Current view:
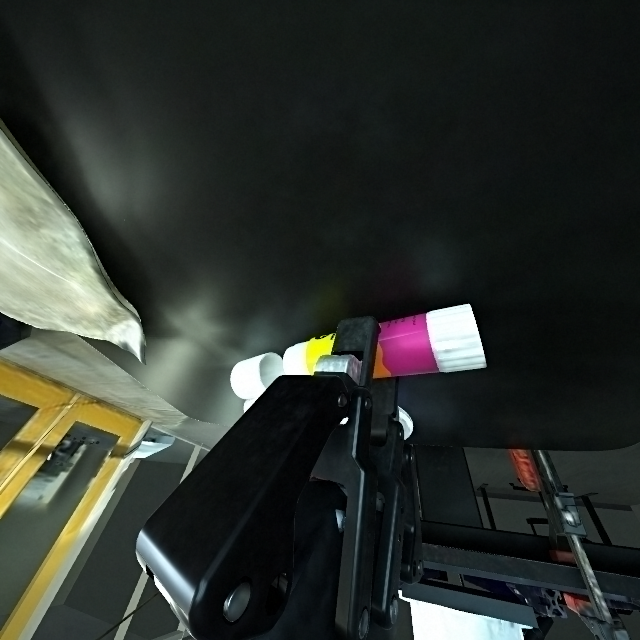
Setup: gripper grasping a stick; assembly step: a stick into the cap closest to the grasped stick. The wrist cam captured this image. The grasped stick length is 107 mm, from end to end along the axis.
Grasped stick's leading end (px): [294, 363]
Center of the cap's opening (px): [274, 372]
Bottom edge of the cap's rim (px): [278, 392]
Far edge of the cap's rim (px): [286, 369]
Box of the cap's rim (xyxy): [259, 353, 286, 392]
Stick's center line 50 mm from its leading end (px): [361, 353]
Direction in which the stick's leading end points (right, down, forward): [-0.83, 0.22, 0.51]
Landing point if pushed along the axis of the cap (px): [272, 369]
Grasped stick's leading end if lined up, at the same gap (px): [295, 367]
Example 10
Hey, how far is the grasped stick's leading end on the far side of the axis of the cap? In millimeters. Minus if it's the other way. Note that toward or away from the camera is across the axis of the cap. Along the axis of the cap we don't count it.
-0.4
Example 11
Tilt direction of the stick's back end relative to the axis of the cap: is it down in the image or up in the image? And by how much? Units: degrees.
Down, 4°
